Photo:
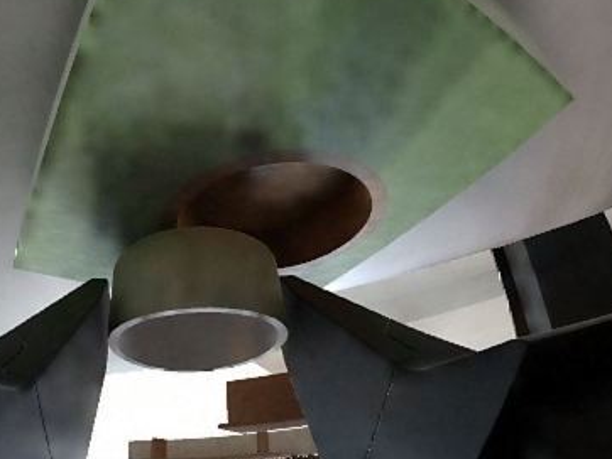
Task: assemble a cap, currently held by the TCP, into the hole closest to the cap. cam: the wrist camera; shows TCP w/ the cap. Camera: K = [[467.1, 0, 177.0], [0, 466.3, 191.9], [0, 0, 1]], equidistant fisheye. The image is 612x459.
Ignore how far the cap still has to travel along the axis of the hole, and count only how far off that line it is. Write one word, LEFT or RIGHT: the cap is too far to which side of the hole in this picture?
LEFT
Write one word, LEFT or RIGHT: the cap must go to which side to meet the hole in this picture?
RIGHT
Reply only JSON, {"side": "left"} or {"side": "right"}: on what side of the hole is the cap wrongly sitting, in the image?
{"side": "left"}
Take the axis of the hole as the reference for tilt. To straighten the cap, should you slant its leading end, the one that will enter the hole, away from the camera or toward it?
toward
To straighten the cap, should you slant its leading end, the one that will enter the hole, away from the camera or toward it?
toward
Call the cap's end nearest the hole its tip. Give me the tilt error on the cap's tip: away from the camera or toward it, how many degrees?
Away from the camera, 3°
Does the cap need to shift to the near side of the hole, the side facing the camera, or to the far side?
near
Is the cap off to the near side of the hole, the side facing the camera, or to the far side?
far
